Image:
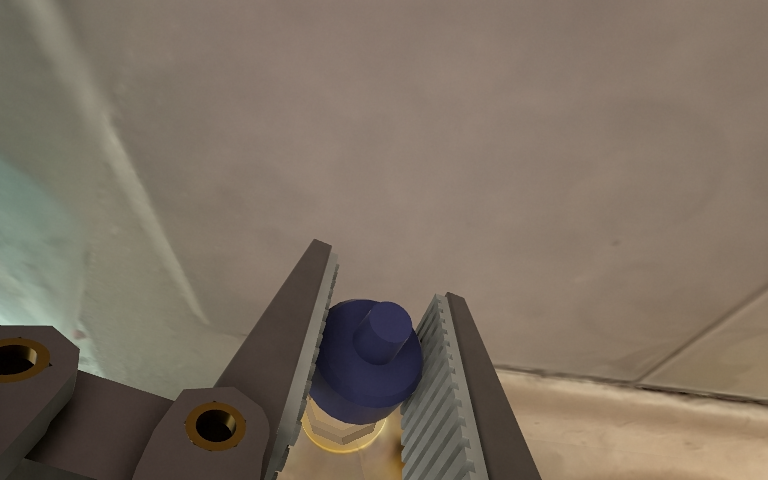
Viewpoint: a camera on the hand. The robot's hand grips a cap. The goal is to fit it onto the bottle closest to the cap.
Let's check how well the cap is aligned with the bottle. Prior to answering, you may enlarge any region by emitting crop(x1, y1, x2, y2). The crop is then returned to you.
crop(260, 270, 440, 450)
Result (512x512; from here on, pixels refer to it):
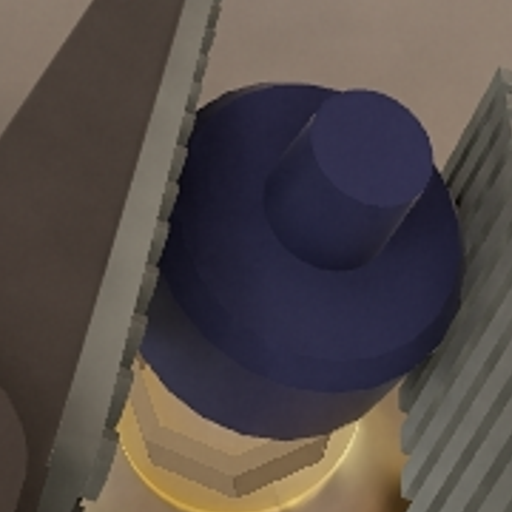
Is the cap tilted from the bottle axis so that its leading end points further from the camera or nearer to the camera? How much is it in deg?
nearer, 2 degrees
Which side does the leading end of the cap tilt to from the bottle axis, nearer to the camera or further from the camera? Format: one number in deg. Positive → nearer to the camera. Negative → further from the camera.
2
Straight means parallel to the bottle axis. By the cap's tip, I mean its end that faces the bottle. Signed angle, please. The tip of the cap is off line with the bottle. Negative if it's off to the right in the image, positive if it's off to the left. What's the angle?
18°
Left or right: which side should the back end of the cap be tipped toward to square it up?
Left
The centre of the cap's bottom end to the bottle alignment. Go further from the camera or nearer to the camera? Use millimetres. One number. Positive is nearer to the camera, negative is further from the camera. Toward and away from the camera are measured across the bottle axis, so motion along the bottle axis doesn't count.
3.2
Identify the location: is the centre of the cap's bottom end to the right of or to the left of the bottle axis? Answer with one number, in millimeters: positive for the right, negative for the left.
2.8
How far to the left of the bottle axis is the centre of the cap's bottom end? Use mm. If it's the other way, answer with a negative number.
-2.8
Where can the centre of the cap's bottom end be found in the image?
(272, 280)
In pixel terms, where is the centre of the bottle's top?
(238, 349)
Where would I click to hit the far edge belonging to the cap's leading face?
(269, 143)
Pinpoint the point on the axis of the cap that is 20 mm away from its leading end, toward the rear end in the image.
(362, 160)
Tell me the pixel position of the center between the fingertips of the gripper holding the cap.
(319, 126)
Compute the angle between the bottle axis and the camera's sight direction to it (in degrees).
20 degrees
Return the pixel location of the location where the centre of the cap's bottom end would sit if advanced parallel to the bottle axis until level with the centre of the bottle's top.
(272, 310)
